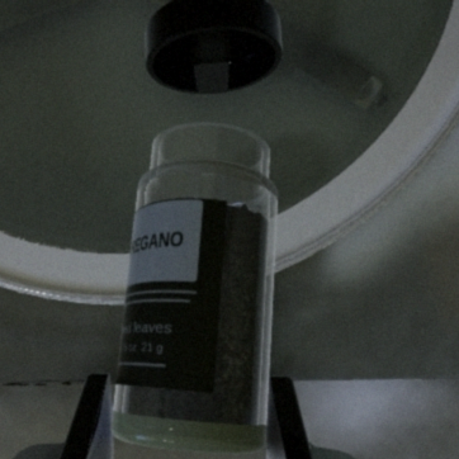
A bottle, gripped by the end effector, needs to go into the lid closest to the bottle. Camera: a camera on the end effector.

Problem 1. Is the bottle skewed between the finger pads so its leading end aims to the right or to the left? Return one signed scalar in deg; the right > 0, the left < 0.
4

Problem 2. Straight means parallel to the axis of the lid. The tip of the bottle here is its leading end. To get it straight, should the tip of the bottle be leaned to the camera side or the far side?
Lean it 7° to the camera side.

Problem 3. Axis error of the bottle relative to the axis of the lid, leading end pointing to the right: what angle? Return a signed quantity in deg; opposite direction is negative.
7

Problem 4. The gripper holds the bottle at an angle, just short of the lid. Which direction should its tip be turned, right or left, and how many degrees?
Left, 7 degrees

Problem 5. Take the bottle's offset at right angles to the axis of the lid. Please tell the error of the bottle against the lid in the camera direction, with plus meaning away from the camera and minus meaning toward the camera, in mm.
-2.4 mm

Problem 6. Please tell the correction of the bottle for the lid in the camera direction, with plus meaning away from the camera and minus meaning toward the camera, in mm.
+2.4 mm
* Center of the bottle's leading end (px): [210, 151]
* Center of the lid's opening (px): [213, 64]
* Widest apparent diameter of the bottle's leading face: 117 px
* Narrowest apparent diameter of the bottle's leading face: 53 px
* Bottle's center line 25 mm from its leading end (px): [204, 226]
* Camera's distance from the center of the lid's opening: 18.8 cm
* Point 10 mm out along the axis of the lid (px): [215, 93]
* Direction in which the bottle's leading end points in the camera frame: [0.09, -0.97, 0.22]
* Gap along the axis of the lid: 30.3 mm
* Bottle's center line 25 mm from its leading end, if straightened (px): [214, 228]
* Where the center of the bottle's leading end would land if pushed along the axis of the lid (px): [206, 61]
